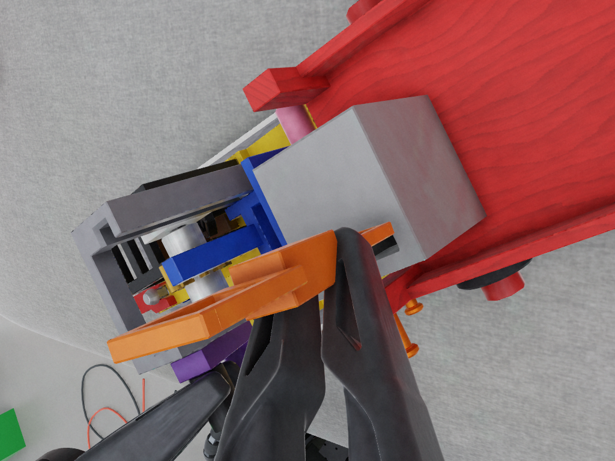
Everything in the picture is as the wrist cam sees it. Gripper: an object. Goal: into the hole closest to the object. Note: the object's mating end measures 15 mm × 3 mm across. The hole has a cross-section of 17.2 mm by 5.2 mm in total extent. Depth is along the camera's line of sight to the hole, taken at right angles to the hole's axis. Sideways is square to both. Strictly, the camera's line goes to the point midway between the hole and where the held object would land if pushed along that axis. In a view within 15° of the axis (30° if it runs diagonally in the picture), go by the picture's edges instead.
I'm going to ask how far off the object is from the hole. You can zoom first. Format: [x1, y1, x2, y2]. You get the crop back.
[190, 100, 500, 410]
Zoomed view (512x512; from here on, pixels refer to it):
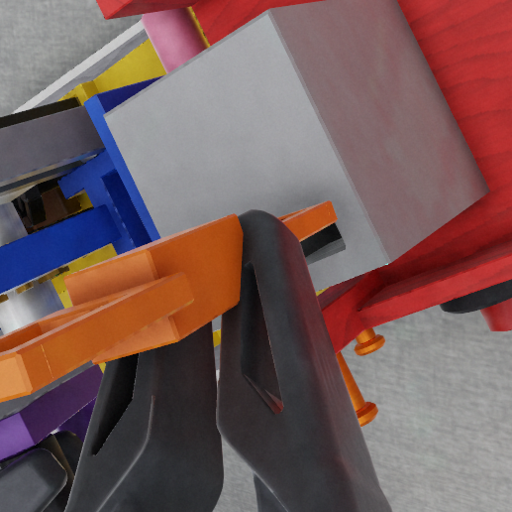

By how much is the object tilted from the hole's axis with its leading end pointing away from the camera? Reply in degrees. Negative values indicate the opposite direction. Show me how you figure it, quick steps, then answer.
Leading end at [285, 226]
50 mm back along its center line: [105, 315]
If it were straight, that would be at [36, 357]
The difference has a component of 72.3 px towards the camera
At about 7.37 px/mm, that's 72.3 / 7.37 = 9.8 mm
Its back end leans asin(9.8 / 50) = 11° that way, so its leading end points away from the camera
Answer: +11

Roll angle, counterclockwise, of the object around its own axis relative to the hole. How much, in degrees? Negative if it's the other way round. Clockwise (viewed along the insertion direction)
-6

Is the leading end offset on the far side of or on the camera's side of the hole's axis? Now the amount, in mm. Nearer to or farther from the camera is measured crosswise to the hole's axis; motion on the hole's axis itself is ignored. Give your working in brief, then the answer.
Leading end at [285, 226], hole at [293, 252]
Gap along the axis ≈ 9.2 mm
Pushed straight in, it lands at [315, 210]
Its miss has a component of 40.0 px towards the camera
Scale that way ≈ 5.77 px/mm
Offset = 40.0 / 5.77 = 6.9 mm
Answer: camera's side, 6.9 mm

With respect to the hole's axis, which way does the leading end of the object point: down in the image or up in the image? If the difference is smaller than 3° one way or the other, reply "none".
none

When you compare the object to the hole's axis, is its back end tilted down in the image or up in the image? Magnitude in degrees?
0°

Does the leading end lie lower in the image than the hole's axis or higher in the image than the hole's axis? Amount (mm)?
higher, 3.8 mm

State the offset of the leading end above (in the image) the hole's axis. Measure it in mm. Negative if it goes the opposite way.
+3.8
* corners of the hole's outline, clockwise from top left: [243, 255], [331, 216], [347, 248], [257, 285]
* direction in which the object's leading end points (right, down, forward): [0.41, -0.15, 0.90]
